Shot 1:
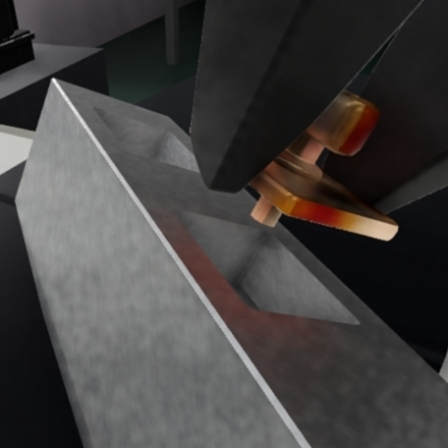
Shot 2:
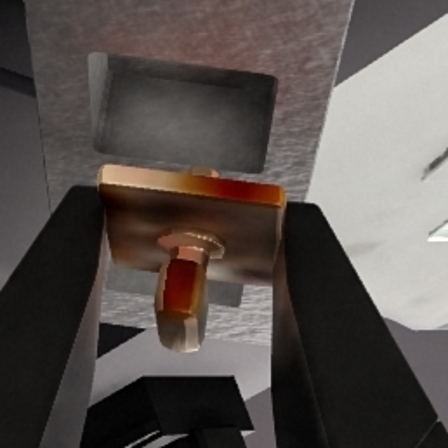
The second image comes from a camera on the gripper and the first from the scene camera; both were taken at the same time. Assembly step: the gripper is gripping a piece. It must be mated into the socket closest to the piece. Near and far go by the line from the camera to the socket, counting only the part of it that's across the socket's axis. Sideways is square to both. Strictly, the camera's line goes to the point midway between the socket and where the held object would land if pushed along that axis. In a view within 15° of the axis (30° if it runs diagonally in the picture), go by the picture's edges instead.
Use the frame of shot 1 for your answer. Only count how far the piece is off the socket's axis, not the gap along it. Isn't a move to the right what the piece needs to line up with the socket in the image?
Yes
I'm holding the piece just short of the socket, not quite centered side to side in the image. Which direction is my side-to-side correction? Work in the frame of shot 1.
Rightward.
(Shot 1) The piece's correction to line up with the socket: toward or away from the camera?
Away
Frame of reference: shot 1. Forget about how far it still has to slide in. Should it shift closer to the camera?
No
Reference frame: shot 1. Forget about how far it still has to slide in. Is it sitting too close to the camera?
Yes
